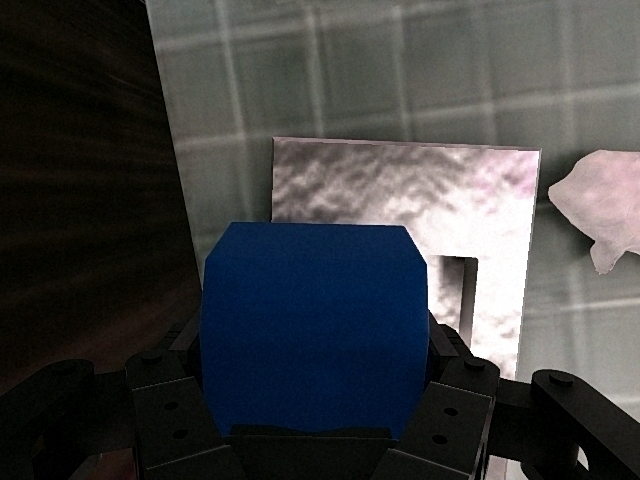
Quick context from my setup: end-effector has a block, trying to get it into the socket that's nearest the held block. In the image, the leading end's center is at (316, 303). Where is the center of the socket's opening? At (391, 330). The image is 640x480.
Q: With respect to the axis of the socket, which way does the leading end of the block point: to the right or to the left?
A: Left

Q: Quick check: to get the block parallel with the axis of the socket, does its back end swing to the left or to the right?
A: Left

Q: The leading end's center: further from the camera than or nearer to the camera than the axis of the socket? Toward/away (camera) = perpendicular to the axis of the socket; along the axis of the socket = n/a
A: Nearer

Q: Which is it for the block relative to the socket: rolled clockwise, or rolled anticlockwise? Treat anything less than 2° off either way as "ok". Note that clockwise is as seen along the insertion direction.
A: ok

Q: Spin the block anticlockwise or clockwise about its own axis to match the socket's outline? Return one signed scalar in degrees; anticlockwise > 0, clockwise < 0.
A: -1

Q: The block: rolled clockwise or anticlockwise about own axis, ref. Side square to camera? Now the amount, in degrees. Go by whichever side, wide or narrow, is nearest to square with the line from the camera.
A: Anticlockwise, 1°

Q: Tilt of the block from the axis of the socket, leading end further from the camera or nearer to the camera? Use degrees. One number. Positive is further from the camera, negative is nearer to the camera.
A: -12

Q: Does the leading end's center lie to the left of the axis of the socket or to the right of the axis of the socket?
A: Left

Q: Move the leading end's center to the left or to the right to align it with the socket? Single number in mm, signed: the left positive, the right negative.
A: -30.2
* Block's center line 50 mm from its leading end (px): (313, 386)
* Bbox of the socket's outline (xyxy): [309, 247, 479, 411]
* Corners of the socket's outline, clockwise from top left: (316, 247), (479, 257), (464, 411), (309, 397)
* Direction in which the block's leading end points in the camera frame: [0.01, -0.32, 0.95]
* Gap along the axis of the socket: 17.4 mm
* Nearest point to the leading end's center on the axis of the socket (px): (394, 344)
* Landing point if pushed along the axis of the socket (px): (320, 292)
